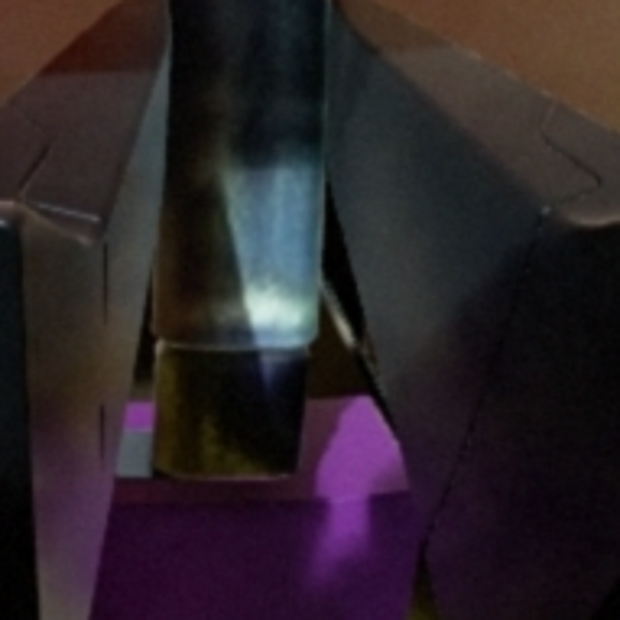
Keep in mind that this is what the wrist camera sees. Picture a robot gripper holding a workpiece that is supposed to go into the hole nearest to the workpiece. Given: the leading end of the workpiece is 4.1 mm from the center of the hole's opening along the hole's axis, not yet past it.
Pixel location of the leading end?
(225, 464)
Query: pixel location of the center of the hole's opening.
(165, 453)
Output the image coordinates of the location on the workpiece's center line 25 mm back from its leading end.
(237, 258)
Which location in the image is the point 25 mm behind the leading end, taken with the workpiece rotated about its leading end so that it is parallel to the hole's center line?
(237, 261)
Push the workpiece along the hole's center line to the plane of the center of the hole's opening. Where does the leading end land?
(223, 494)
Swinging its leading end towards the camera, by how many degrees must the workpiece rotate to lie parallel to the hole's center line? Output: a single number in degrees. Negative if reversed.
-3
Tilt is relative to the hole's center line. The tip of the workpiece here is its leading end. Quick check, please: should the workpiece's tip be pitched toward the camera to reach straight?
No
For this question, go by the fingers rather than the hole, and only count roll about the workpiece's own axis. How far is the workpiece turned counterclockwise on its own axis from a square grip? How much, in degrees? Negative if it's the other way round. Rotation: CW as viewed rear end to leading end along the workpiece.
-5
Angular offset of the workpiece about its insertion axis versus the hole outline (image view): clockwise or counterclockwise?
clockwise
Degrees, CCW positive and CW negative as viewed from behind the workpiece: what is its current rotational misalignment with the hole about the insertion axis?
-7°
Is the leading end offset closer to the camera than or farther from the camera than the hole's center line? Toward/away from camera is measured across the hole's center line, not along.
closer
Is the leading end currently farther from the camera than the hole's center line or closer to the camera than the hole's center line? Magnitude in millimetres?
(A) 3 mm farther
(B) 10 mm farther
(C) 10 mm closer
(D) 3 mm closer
C
